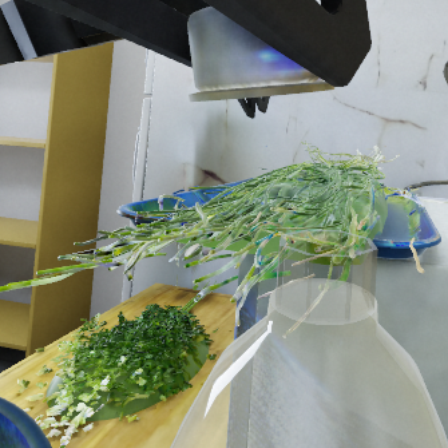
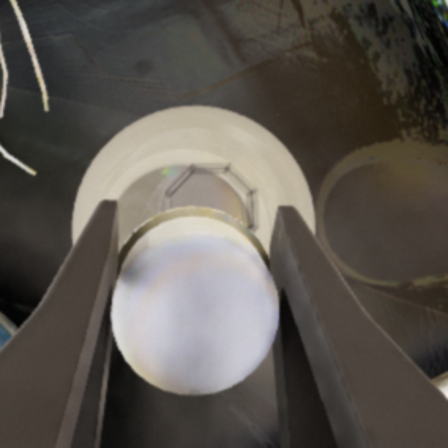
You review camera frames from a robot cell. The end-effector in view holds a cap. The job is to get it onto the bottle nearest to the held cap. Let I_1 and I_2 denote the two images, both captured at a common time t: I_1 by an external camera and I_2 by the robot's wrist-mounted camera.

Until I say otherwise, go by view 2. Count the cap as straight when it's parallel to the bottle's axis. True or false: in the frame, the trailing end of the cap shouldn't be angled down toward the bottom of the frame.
True

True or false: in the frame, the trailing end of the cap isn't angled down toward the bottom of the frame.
False

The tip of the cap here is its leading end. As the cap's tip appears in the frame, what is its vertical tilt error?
Tip tilted up

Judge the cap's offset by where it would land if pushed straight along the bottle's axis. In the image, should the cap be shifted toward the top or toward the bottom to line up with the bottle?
Toward the top

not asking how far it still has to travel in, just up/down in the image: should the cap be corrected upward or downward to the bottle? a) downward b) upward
b

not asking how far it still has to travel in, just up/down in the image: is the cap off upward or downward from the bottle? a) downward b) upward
a

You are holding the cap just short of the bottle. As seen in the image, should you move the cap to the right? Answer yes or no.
Yes

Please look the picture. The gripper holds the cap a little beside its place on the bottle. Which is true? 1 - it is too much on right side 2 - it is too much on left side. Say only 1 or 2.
2

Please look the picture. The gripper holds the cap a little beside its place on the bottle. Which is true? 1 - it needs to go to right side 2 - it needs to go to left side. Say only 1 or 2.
1
